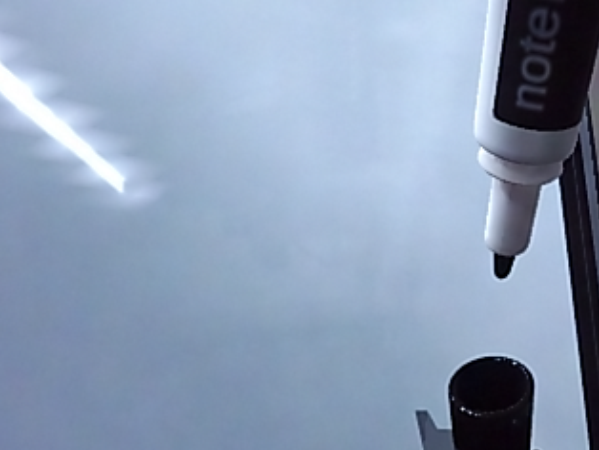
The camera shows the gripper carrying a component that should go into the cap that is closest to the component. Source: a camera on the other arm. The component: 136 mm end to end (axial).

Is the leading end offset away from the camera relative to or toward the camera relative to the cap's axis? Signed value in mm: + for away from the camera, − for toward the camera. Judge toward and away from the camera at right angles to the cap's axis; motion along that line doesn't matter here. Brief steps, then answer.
Leading end at [500, 277], cap at [491, 383]
Gap along the axis ≈ 14.6 mm
Pushed straight in, it lands at [500, 346]
Its miss has a component of 37.3 px away from the camera
Scale that way ≈ 3.94 px/mm
Offset = 37.3 / 3.94 = 9.5 mm
So: 9.5

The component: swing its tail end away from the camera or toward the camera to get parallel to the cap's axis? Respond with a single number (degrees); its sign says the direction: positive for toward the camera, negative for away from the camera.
-8

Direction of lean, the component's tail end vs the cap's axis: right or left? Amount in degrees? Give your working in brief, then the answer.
Leading end at [500, 277]
30 mm back along its center line: [528, 118]
If it were straight, that would be at [500, 106]
The difference has a component of 27.0 px right
At about 6.9 px/mm, that's 27.0 / 6.9 = 3.9 mm
Its tail end leans asin(3.9 / 30) = 7° that way, so its leading end points left
So: right, 7 deg

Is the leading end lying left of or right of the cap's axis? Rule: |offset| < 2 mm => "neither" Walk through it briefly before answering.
Leading end at [500, 277], cap at [491, 383]
Gap along the axis ≈ 14.6 mm
Pushed straight in, it lands at [500, 346]
Its miss has a component of 9.0 px right
Scale that way ≈ 5.82 px/mm
Offset = 9.0 / 5.82 = 1.5 mm
So: neither

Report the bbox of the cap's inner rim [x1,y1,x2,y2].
[455, 360, 527, 410]

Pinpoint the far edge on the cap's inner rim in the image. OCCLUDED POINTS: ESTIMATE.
[491, 359]

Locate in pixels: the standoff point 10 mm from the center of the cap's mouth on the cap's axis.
[491, 335]

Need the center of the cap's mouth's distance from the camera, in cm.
10.1 cm

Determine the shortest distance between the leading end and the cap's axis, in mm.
9.6 mm
